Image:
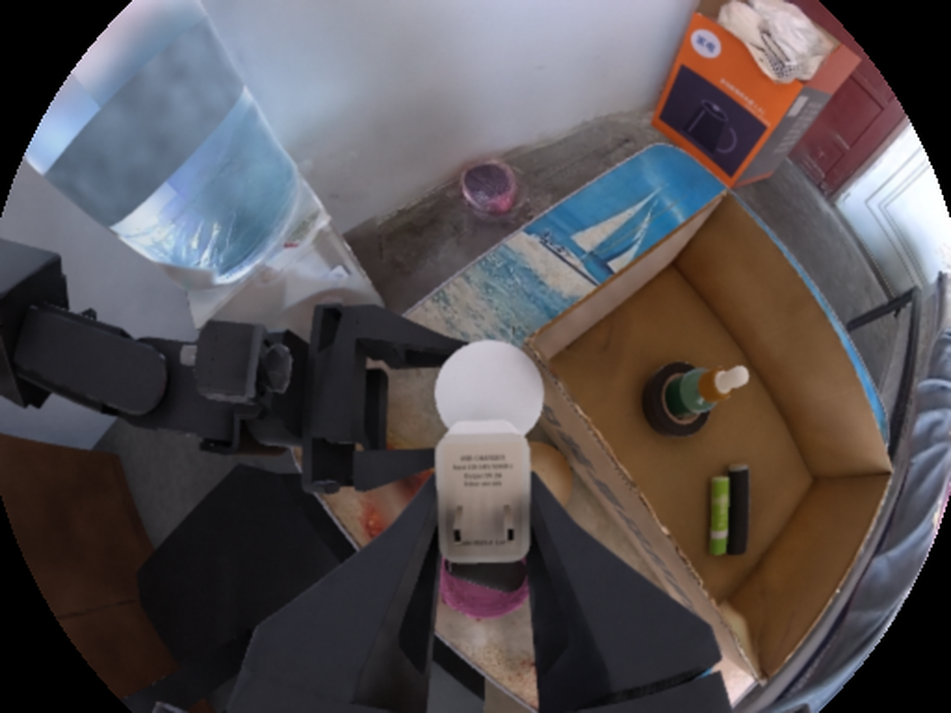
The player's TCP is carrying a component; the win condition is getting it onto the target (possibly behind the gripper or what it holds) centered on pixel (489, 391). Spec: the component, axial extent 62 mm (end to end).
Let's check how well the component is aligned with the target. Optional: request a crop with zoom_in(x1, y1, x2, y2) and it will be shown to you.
zoom_in(220, 280, 590, 650)
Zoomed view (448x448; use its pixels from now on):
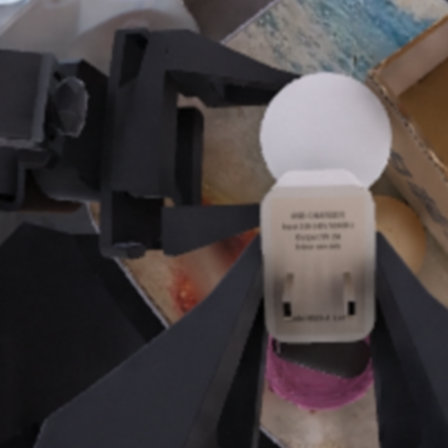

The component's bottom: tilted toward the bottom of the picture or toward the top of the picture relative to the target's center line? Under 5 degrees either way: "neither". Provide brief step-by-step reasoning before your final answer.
Bottom at (318, 226)
50 mm back along its center line: (318, 272)
If it were straight, that would be at (317, 236)
The difference has a component of 35.9 px toward the bottom of the picture
At about 4.38 px/mm, that's 35.9 / 4.38 = 8.2 mm
Its top leans asin(8.2 / 50) = 9° that way, so its bottom points toward the top of the picture
Answer: Up

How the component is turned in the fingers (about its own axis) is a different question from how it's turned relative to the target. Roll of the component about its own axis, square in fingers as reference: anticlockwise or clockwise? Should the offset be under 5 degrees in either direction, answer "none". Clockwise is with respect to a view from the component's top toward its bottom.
none

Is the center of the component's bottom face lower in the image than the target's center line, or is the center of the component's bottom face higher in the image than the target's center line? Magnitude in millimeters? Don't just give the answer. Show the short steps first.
Bottom at (318, 226), target at (326, 134)
Gap along the axis ≈ 11.5 mm
Pushed straight on, it lands at (318, 225)
Its miss has a component of 90.7 px toward the bottom of the picture
Scale that way ≈ 2.67 px/mm
Offset = 90.7 / 2.67 = 34.0 mm
Answer: Lower, 34.0 mm

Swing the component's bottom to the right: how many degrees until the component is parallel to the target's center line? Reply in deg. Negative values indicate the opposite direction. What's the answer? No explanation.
0

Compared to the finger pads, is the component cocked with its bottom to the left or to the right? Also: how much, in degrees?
0 degrees
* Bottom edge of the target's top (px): (326, 201)
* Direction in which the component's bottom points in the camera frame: [0.02, 0.11, 0.99]
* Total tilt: 9 degrees
